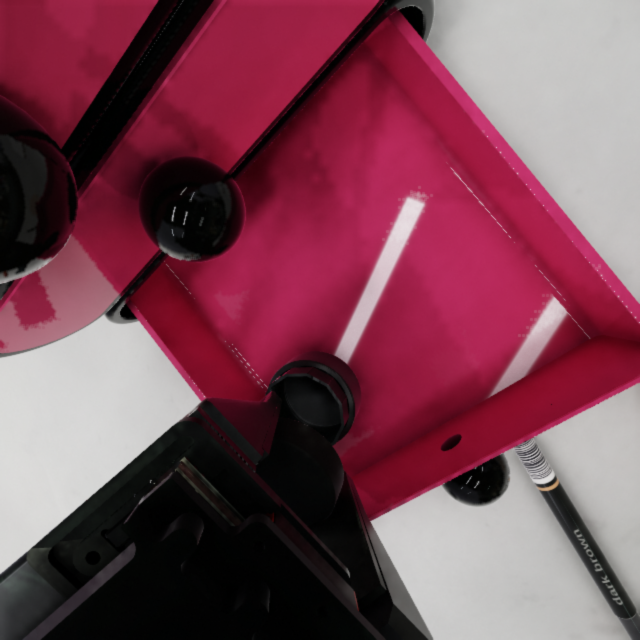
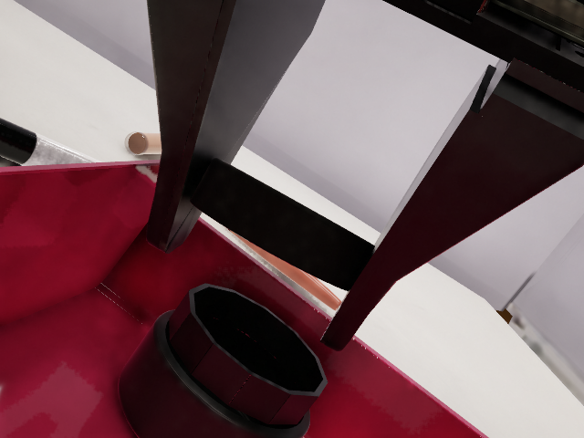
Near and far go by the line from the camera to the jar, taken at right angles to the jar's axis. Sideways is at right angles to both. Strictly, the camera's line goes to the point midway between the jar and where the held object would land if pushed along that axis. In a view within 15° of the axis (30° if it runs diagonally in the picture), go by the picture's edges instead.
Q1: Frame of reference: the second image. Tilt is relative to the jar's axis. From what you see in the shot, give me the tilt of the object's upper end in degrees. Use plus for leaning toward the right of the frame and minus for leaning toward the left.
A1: -7°
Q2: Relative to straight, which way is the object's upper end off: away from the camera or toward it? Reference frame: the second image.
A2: Its upper end is off away from the camera.
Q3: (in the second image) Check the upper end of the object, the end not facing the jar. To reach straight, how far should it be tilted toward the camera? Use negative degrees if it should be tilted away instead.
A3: 11°
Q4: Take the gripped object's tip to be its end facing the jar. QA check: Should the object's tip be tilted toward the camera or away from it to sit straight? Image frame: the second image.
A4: The tip should be tilted 11° away from the camera.
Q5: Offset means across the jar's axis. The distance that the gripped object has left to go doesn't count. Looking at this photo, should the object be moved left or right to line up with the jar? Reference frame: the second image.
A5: It should be moved right.
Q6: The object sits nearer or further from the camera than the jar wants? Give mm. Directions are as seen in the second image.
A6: Further, 8.2 mm.
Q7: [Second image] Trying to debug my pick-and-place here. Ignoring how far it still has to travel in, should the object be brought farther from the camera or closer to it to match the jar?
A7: Closer
